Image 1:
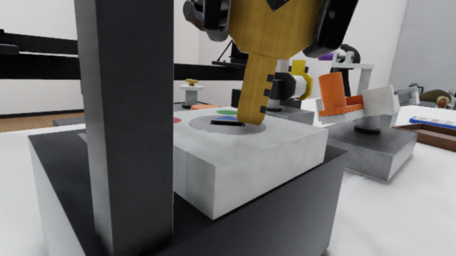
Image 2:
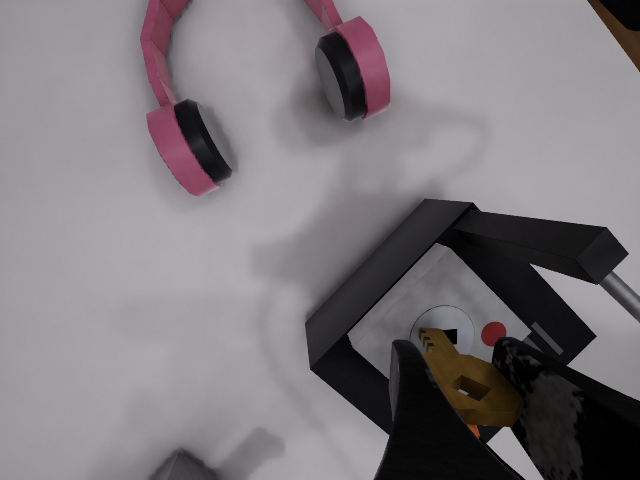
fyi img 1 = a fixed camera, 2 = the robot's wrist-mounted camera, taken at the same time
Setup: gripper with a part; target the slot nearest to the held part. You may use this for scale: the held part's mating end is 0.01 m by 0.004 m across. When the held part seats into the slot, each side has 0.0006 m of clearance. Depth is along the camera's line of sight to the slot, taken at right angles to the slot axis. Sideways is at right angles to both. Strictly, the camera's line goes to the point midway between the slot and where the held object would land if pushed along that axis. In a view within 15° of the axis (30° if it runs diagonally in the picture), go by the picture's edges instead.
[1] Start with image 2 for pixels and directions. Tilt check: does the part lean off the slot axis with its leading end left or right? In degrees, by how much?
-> 6 deg right

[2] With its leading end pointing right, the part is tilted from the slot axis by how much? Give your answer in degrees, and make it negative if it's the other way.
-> 6

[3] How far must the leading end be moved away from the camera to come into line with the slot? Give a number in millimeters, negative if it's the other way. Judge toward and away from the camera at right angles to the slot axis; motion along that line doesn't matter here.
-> 8.8

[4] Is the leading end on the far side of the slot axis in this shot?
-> No

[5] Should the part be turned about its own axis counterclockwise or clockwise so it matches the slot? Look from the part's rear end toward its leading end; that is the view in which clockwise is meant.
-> Counterclockwise

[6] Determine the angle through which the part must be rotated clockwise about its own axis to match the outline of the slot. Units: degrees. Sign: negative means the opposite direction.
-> -5
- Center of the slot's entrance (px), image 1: (227, 123)
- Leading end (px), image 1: (248, 123)
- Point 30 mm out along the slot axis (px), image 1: (233, 41)
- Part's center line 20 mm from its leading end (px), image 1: (260, 68)
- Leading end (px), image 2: (427, 329)
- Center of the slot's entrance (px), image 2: (442, 337)
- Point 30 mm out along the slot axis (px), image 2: (481, 375)
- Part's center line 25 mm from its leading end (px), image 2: (447, 360)
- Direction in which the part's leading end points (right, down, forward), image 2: [0.04, -0.18, 0.98]
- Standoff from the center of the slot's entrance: 1.6 mm
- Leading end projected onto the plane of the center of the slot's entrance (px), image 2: (426, 328)
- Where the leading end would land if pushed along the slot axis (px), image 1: (248, 127)
